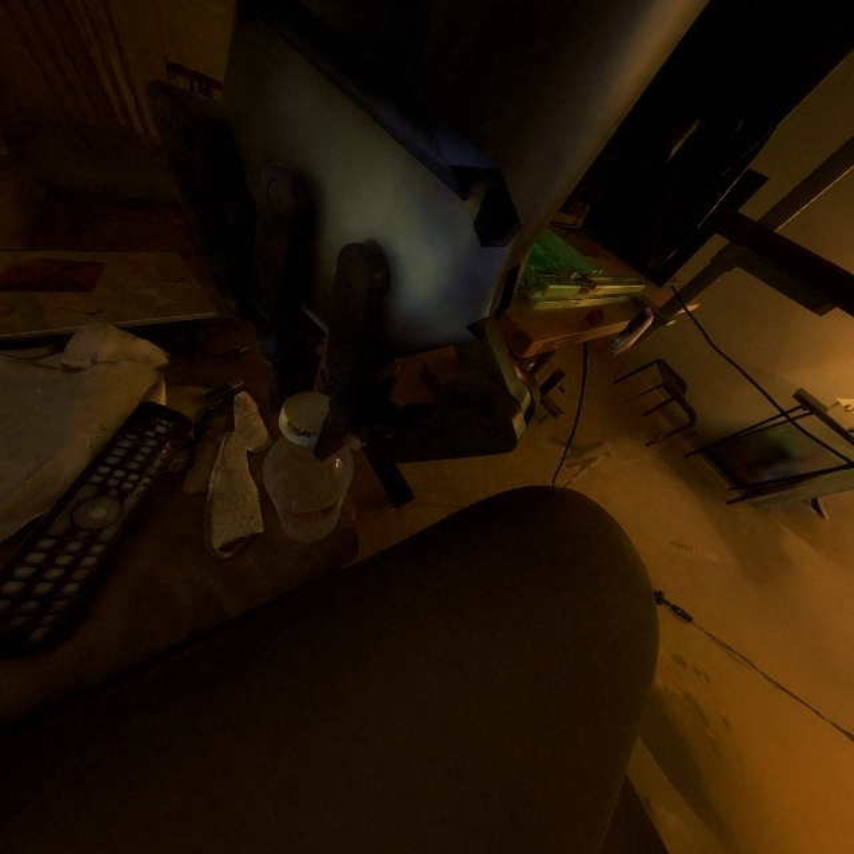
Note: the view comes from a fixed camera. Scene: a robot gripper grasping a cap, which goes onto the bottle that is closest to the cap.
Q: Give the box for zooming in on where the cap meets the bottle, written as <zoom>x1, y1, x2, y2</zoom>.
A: <zoom>230, 390, 370, 530</zoom>
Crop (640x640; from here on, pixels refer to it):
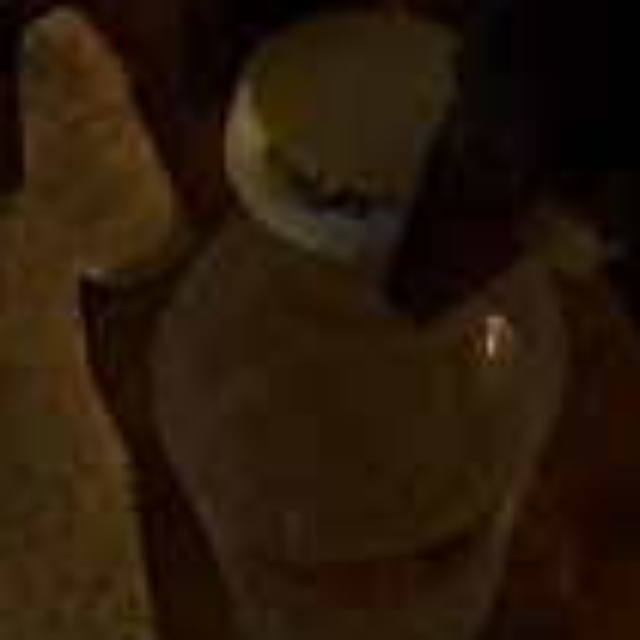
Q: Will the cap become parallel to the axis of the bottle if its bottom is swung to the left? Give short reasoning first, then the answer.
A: Bottom at (367, 155)
10 mm back along its center line: (385, 106)
If it were straight, that would be at (367, 105)
The difference has a component of 18.1 px to the right
At about 9.88 px/mm, that's 18.1 / 9.88 = 1.8 mm
Its rear end leans asin(1.8 / 10) = 10° that way, so its bottom points to the left
Final answer: no
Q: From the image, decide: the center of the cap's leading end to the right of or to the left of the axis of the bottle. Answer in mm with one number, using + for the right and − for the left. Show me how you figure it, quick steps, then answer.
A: Bottom at (367, 155), bottle at (371, 222)
Gap along the axis ≈ 34.3 mm
Pushed straight on, it lands at (368, 291)
Its miss has a component of 3.3 px to the left
Scale that way ≈ 7.74 px/mm
Offset = 3.3 / 7.74 = 0.4 mm
Final answer: -0.4
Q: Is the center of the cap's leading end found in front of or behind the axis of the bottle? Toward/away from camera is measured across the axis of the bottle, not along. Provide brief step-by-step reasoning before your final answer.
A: Bottom at (367, 155), bottle at (371, 222)
Gap along the axis ≈ 34.3 mm
Pushed straight on, it lands at (368, 291)
Its miss has a component of 68.8 px toward the viewer
Scale that way ≈ 6.17 px/mm
Offset = 68.8 / 6.17 = 11.2 mm
Final answer: in front
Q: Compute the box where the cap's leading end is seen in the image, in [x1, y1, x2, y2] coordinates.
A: [225, 55, 494, 264]
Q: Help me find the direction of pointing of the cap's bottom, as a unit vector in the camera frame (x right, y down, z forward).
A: [-0.51, 0.54, 0.67]
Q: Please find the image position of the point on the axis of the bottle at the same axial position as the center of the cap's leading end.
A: (371, 79)
